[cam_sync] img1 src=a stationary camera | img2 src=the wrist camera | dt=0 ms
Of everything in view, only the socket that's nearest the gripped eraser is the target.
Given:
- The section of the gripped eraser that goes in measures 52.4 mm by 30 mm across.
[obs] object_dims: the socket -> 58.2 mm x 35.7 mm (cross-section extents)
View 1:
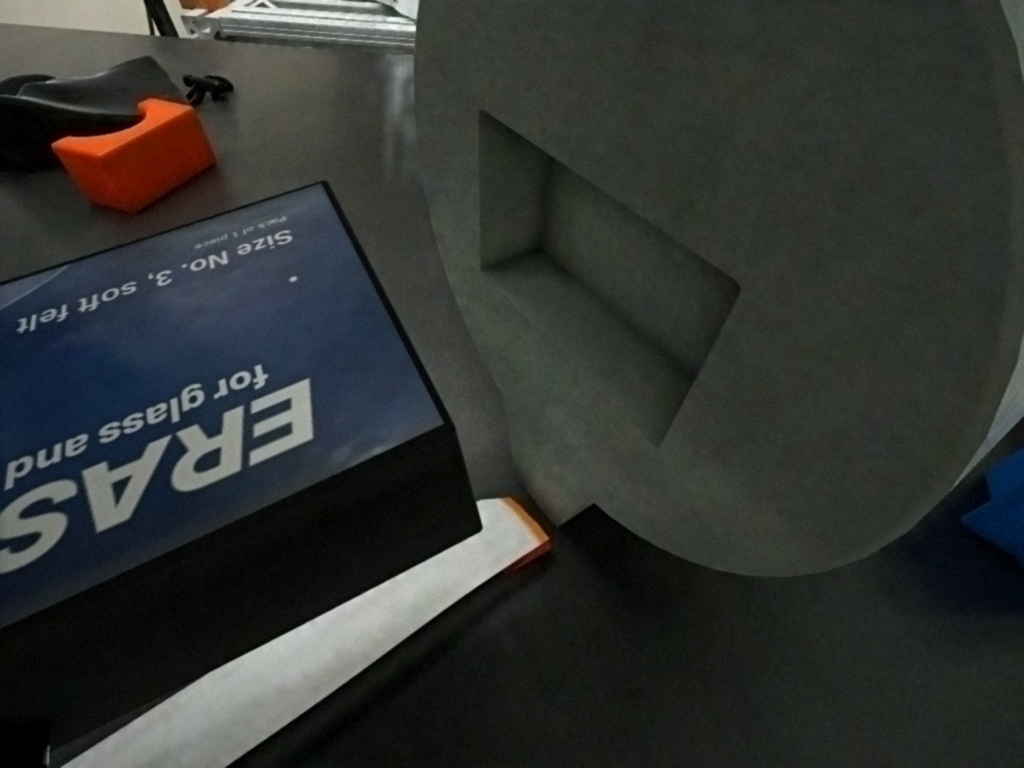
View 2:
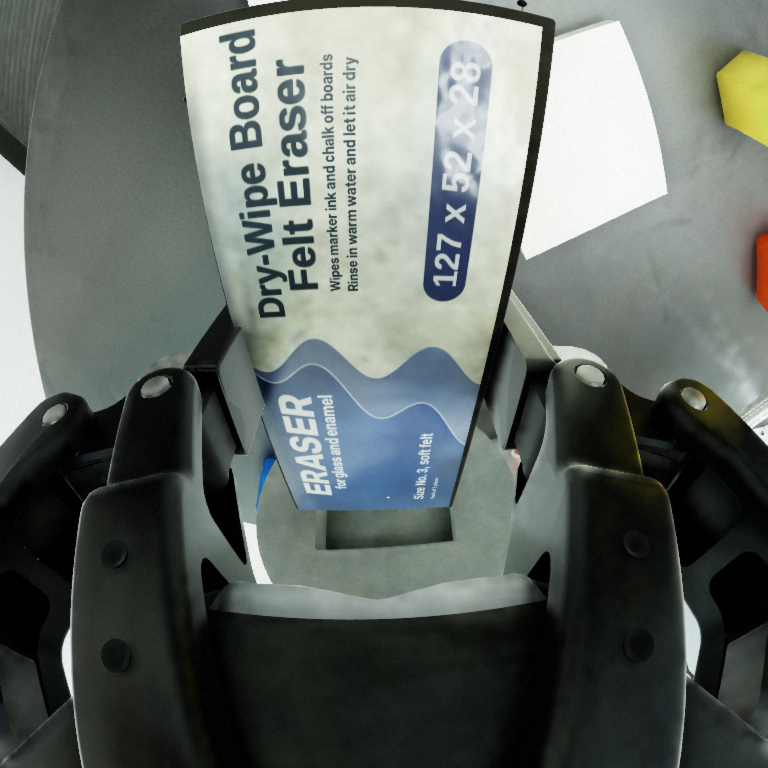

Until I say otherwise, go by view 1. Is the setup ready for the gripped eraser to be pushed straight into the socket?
Not yet. Tilt the gripped eraser's back end 9° toward the viewer, pivoting on its leading end. Then push it straight in.
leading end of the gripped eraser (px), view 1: [403, 348]
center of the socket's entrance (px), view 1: [567, 275]
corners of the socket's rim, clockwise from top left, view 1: [477, 104], [743, 285], [659, 451], [480, 271]
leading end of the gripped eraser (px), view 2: [374, 473]
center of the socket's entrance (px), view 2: [383, 506]
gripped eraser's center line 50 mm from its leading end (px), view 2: [372, 366]
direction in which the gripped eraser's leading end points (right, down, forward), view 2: [-0.01, 0.71, 0.71]
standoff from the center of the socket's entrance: 31.1 mm
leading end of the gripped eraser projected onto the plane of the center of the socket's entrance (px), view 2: [384, 504]
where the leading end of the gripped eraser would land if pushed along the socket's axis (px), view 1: [565, 279]
